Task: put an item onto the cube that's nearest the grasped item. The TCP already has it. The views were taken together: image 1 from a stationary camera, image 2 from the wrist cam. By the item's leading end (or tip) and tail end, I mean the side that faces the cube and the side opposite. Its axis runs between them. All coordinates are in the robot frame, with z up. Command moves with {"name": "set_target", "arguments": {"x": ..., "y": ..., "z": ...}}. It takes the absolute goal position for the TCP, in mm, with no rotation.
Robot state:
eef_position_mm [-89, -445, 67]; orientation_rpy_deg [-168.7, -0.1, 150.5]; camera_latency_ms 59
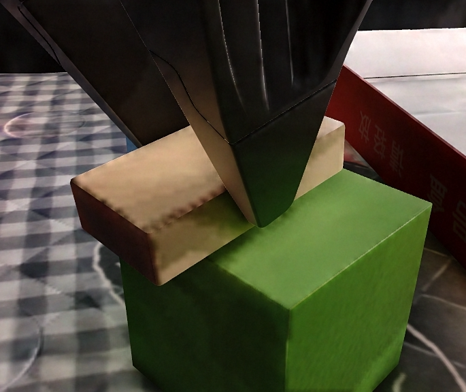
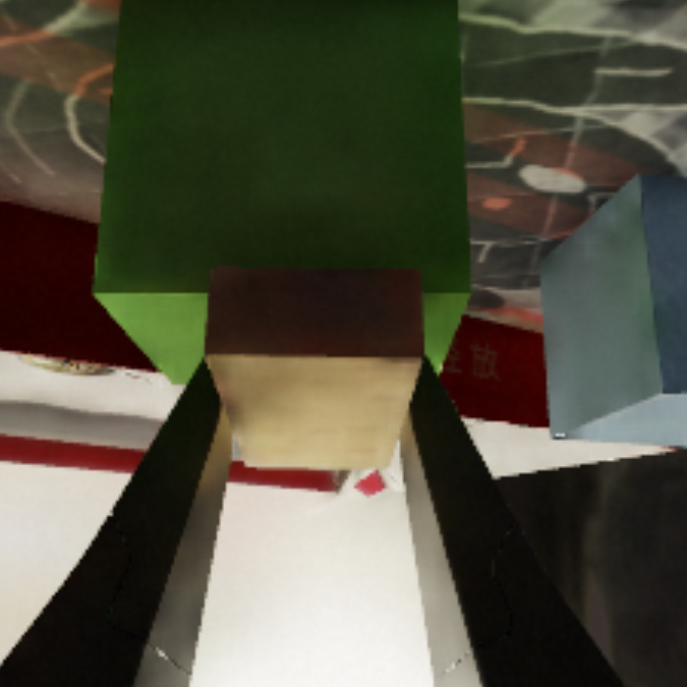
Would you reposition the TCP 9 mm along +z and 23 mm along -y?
{"name": "set_target", "arguments": {"x": -89, "y": -468, "z": 76}}
